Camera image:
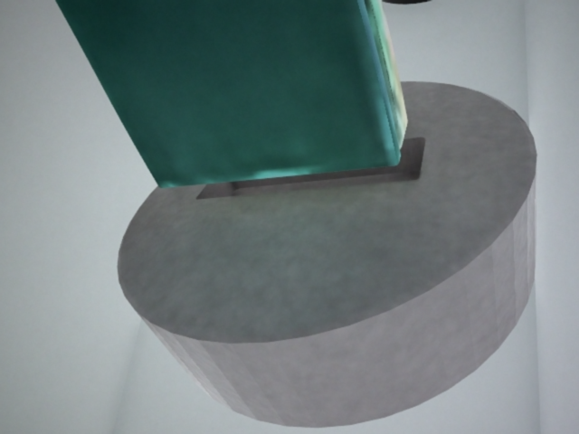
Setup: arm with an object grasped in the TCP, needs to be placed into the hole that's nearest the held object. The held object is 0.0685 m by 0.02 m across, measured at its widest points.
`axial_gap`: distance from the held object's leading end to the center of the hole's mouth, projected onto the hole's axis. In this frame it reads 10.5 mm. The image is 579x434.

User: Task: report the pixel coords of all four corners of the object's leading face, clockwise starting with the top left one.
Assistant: [192, 154], [409, 123], [399, 167], [159, 190]

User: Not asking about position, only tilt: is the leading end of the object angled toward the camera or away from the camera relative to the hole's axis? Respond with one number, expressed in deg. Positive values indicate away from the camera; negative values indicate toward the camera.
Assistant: 0

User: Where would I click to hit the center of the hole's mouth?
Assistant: [302, 170]

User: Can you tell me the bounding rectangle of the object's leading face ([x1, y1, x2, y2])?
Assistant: [159, 123, 409, 190]

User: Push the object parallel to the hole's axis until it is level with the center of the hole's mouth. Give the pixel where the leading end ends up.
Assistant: [288, 191]

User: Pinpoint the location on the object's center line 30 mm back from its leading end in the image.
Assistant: [232, 48]

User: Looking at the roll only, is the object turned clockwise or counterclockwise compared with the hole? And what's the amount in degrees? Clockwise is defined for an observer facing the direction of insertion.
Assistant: 0°

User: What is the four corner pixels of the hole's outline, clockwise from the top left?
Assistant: [223, 163], [426, 136], [419, 179], [194, 199]

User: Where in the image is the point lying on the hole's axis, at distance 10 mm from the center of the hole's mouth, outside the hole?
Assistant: [292, 141]

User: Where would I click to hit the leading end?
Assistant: [275, 159]

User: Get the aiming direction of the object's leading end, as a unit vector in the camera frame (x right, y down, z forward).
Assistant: [0.31, 0.78, 0.55]

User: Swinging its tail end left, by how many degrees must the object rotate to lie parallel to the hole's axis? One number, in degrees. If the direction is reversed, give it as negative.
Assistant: +1

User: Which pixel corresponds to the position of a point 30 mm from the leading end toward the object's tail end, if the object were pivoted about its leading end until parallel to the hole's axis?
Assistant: [230, 49]

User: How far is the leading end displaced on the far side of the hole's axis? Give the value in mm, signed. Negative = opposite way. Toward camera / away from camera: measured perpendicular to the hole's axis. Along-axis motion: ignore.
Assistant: -8.5

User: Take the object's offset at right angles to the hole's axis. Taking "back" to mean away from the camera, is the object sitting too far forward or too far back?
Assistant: too far forward

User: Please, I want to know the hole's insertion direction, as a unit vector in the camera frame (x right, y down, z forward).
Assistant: [0.32, 0.77, 0.55]

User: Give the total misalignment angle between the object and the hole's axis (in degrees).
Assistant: 1°
